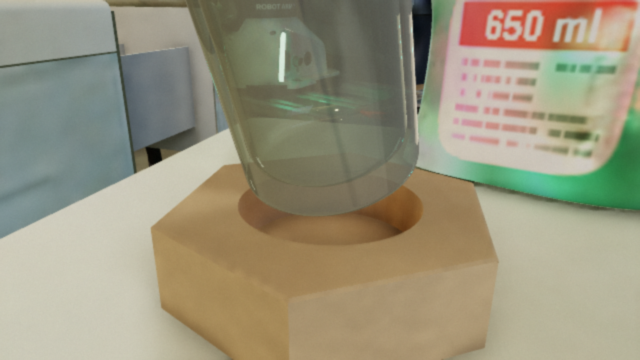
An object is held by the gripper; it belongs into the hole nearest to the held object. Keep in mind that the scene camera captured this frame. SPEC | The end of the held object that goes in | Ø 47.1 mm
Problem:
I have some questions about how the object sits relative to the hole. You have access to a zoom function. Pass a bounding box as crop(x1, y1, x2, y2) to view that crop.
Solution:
crop(140, 0, 460, 320)
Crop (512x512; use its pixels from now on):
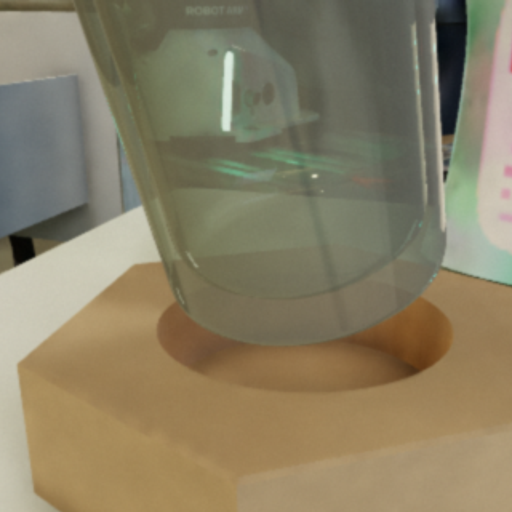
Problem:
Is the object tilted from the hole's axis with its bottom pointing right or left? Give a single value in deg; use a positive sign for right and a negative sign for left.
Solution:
9.7
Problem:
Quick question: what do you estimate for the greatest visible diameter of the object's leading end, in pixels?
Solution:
272
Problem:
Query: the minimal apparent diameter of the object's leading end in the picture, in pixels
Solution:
157
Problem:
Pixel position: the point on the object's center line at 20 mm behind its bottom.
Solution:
(287, 157)
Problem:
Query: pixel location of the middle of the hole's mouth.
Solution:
(304, 321)
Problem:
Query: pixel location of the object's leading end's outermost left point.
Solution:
(177, 276)
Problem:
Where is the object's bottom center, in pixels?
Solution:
(307, 260)
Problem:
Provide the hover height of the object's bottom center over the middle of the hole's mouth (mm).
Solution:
12
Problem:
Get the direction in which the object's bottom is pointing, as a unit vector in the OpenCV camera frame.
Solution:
[0.17, 0.78, 0.60]
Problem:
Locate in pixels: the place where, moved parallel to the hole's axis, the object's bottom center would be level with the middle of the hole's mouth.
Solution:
(306, 323)
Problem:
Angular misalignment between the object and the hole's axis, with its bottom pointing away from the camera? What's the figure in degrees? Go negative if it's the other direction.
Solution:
17.2
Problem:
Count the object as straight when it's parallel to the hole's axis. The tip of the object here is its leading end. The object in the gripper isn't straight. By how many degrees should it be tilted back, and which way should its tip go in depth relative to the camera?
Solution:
17.2°, tip toward the camera
